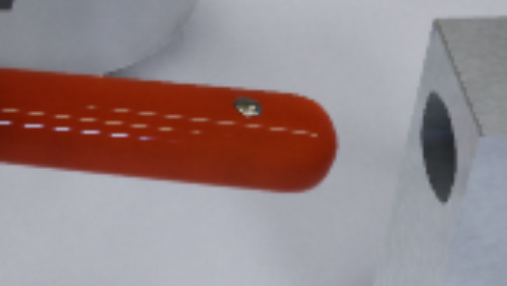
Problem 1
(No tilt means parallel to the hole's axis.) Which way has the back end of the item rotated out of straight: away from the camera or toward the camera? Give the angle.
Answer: Toward the camera, 6°

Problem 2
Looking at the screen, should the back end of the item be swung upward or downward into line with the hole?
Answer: downward
